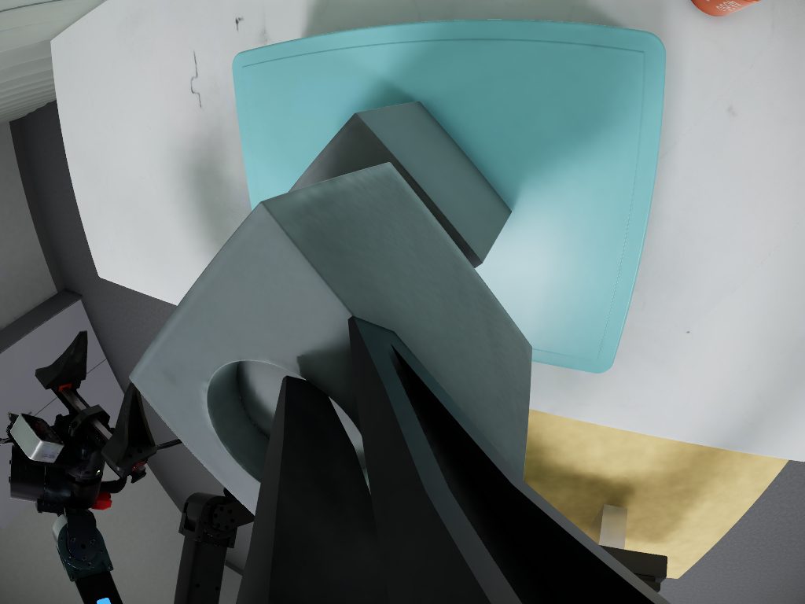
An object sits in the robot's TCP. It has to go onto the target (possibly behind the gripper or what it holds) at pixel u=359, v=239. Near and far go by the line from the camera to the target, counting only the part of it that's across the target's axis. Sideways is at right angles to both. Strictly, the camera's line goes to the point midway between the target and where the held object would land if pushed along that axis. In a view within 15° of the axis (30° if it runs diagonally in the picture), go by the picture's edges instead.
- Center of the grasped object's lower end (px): (380, 316)
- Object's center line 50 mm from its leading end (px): (328, 382)
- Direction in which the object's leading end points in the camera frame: [0.29, -0.39, 0.87]
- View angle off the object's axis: 33°
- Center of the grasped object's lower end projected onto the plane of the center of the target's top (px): (415, 276)
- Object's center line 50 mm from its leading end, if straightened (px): (315, 391)

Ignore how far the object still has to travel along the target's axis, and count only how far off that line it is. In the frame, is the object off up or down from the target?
down

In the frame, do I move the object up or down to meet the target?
up

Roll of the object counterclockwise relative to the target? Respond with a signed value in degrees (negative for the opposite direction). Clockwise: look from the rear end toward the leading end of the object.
-1

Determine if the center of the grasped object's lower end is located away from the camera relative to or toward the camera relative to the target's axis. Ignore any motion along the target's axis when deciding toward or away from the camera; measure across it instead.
Toward

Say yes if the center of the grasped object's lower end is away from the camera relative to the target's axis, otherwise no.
No

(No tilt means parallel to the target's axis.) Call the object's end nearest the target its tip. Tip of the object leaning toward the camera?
No

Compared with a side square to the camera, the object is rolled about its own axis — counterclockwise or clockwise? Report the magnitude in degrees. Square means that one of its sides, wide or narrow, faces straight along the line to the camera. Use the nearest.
Clockwise, 14°
